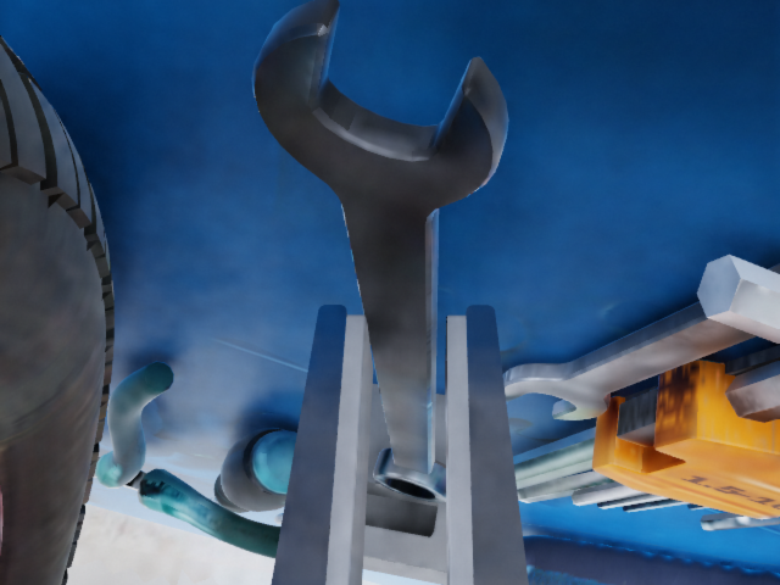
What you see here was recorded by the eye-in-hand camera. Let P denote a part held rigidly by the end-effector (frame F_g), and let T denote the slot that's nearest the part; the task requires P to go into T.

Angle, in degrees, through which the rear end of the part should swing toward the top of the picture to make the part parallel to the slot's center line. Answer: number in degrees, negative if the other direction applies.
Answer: -0.2

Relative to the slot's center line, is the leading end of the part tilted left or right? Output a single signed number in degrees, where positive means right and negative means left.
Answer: -0.9

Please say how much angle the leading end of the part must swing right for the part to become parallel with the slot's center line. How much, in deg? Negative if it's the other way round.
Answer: 0.9

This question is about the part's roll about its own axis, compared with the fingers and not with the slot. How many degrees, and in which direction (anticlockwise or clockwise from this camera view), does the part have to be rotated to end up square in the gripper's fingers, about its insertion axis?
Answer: 15.8°, anticlockwise

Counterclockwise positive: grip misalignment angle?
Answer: -15.8°

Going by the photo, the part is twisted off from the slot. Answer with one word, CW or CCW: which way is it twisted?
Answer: CW

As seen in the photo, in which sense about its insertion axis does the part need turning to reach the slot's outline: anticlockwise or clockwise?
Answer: anticlockwise

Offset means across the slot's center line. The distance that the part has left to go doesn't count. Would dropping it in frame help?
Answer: Yes

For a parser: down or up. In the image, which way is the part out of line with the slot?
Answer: up
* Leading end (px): [415, 485]
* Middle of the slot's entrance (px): [391, 507]
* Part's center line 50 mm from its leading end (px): [408, 432]
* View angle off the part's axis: 13.3 degrees
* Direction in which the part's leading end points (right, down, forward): [0.06, 0.46, 0.89]
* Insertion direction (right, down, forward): [0.08, 0.45, 0.89]
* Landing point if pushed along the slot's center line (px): [416, 489]
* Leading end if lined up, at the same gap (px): [389, 504]
